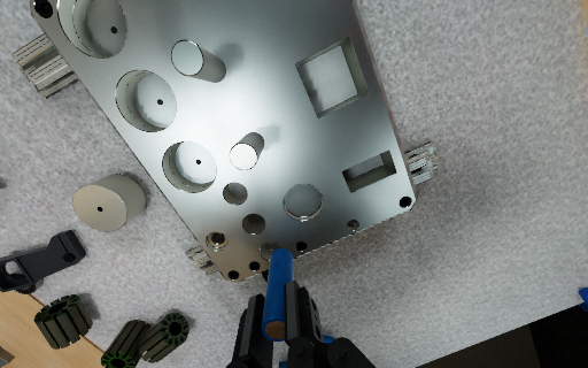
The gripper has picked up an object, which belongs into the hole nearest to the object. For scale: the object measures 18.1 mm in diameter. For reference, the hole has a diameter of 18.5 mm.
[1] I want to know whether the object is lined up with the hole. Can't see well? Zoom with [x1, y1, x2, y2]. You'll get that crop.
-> [220, 210, 360, 350]
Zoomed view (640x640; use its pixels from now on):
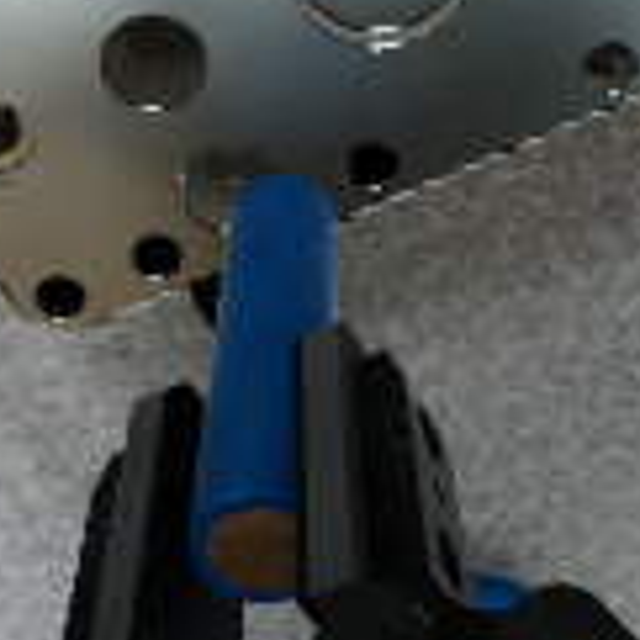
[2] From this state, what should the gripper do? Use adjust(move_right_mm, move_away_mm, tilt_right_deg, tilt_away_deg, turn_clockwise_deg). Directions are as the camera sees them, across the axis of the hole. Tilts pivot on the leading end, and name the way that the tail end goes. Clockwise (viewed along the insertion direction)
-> adjust(-9.5, 3.7, 1, 0, 0)
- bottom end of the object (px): [282, 215]
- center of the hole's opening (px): [231, 189]
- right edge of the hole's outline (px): [281, 192]
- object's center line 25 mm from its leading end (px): [276, 318]
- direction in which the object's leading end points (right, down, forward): [-0.01, -0.34, 0.94]
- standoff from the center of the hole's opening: 11.6 mm
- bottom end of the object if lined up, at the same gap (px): [227, 230]
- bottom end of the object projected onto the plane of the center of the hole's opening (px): [283, 175]
